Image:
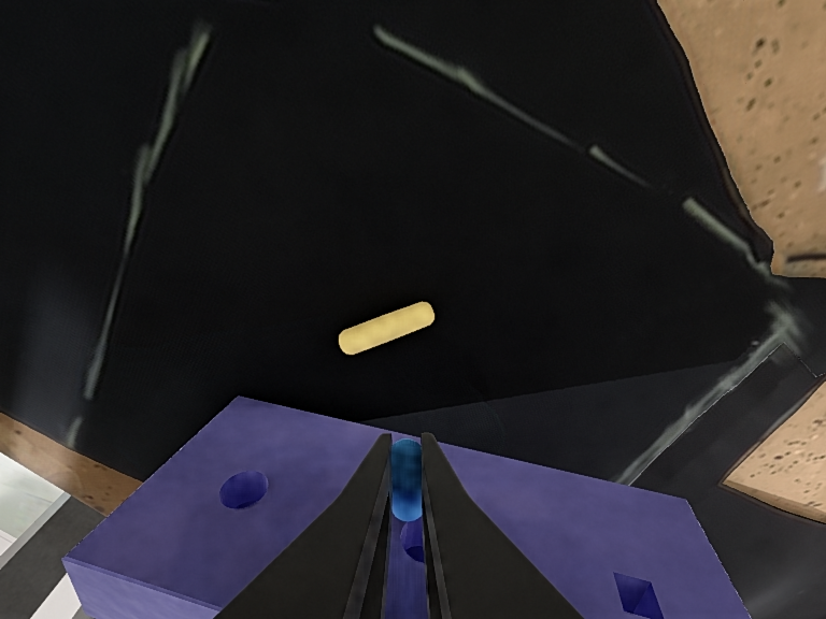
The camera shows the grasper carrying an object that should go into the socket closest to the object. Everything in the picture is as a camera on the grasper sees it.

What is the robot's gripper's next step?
Swing the object's tail end 7 deg right and 2 deg to the far side, pivoting on its leading end. Shift the object 6.3 mm right. Then push it straight in.

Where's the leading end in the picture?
[408, 510]

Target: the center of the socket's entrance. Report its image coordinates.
[425, 538]

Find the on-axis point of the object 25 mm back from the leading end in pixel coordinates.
[405, 447]

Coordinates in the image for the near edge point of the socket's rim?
[421, 562]

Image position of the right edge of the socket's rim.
[449, 543]

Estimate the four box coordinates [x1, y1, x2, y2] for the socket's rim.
[400, 515, 449, 563]

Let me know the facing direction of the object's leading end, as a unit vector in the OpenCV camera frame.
[0.03, 0.91, 0.42]

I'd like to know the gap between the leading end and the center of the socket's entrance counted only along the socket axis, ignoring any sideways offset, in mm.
10.8 mm

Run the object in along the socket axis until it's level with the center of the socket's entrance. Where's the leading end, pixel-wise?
[405, 533]
